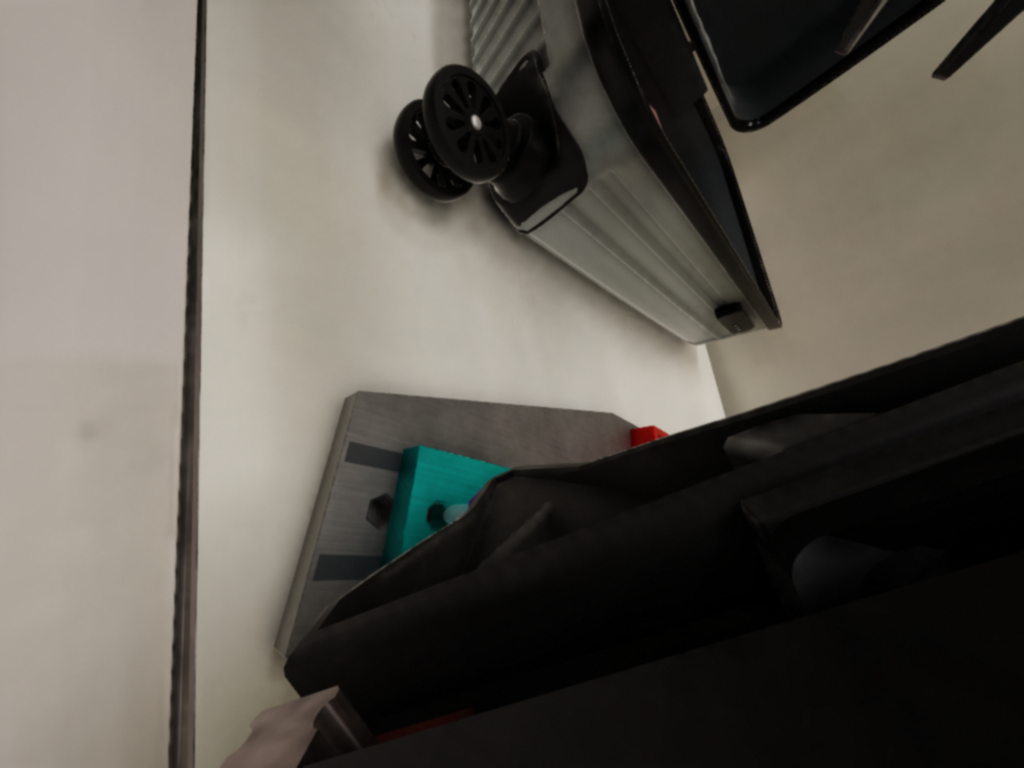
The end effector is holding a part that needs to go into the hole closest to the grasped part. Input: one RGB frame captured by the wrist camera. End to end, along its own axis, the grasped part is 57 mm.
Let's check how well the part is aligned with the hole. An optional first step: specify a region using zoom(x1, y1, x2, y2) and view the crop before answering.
zoom(400, 460, 500, 560)
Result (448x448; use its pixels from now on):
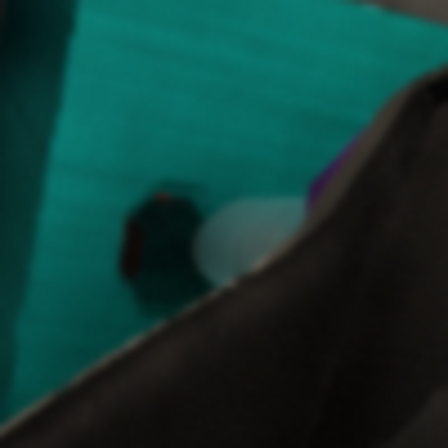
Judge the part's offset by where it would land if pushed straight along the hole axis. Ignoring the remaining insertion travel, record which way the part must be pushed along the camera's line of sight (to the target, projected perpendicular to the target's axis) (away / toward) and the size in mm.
Toward, 2 mm
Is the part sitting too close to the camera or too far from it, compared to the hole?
Too far
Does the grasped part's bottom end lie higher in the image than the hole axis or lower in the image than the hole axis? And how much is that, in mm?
0 mm
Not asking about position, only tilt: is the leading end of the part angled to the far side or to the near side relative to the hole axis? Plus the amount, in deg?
0°
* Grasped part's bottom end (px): (215, 247)
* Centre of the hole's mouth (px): (173, 248)
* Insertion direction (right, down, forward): [-0.71, 0.25, 0.66]
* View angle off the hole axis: 34°
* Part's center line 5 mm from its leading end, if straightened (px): (249, 247)
